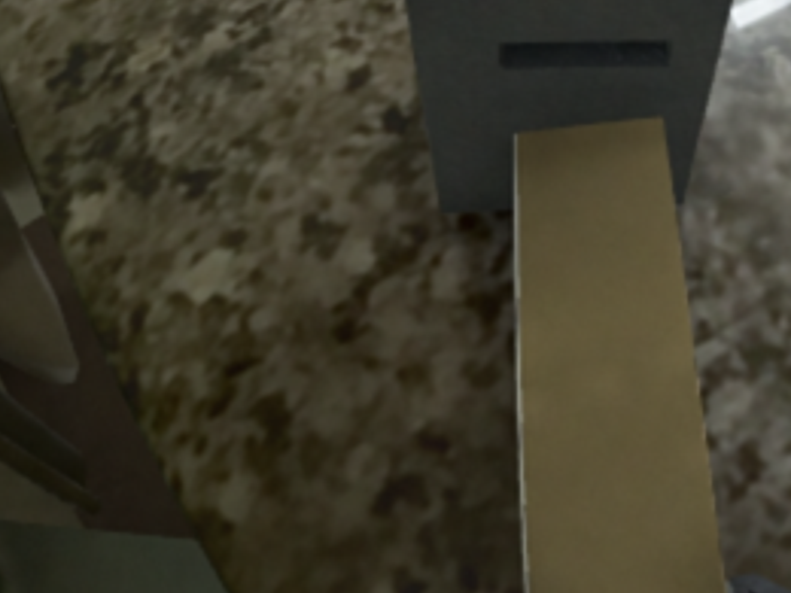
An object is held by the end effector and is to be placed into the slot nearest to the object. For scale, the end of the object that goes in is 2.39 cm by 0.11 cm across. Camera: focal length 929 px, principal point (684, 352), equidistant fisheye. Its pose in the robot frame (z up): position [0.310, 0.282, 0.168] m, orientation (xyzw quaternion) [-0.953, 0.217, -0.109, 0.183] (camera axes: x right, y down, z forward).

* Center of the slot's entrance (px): (585, 54)
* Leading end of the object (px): (588, 126)
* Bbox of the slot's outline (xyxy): [497, 40, 672, 69]
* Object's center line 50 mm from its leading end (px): (608, 405)
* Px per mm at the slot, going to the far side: 3.9
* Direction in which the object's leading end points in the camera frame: [-0.11, -0.86, 0.50]
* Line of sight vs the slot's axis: 49°
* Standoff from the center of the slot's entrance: 15.1 mm
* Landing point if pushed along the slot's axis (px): (584, 56)
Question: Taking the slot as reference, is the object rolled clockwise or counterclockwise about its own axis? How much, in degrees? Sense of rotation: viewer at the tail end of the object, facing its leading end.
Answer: Counterclockwise, 8°
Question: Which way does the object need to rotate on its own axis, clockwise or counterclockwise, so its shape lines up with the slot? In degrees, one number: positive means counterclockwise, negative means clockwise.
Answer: -8
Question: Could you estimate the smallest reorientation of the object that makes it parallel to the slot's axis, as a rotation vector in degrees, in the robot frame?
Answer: [7, -3, 1]
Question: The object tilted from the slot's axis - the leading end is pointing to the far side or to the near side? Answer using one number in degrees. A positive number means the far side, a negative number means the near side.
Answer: 8
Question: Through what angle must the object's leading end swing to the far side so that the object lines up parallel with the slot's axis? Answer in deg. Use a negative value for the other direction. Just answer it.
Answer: -8
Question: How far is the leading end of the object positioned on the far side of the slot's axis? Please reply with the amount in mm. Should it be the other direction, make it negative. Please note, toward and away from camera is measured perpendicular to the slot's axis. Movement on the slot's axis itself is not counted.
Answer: 0.4
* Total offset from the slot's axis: 0.4 mm
